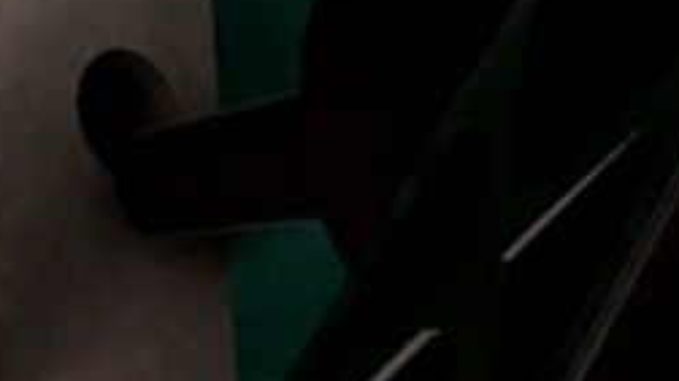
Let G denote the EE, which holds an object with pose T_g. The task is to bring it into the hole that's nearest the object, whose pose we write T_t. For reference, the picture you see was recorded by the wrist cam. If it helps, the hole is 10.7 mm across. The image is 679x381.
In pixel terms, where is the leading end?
(151, 184)
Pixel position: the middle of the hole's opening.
(130, 115)
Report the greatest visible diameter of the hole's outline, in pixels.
140 px
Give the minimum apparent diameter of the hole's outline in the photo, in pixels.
100 px
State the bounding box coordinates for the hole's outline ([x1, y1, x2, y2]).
[76, 48, 183, 184]
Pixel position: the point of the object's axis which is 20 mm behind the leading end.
(358, 147)
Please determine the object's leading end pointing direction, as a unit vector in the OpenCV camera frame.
[-0.77, 0.23, 0.60]
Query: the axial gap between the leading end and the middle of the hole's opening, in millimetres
1.4 mm
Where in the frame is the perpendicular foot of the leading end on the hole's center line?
(142, 111)
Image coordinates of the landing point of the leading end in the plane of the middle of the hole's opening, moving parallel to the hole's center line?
(139, 188)
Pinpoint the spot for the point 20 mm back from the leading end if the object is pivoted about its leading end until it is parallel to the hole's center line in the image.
(335, 112)
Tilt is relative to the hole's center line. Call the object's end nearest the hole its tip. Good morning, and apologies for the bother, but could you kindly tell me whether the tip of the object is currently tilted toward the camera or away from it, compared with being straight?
Toward
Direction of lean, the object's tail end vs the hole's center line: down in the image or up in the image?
Down
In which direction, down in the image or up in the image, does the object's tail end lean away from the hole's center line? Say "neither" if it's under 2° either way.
Down
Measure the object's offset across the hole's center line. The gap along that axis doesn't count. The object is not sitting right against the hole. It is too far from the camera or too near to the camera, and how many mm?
Too near to the camera, by 1.9 mm.
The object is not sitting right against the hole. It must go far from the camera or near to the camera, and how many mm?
Far from the camera, by 1.9 mm.
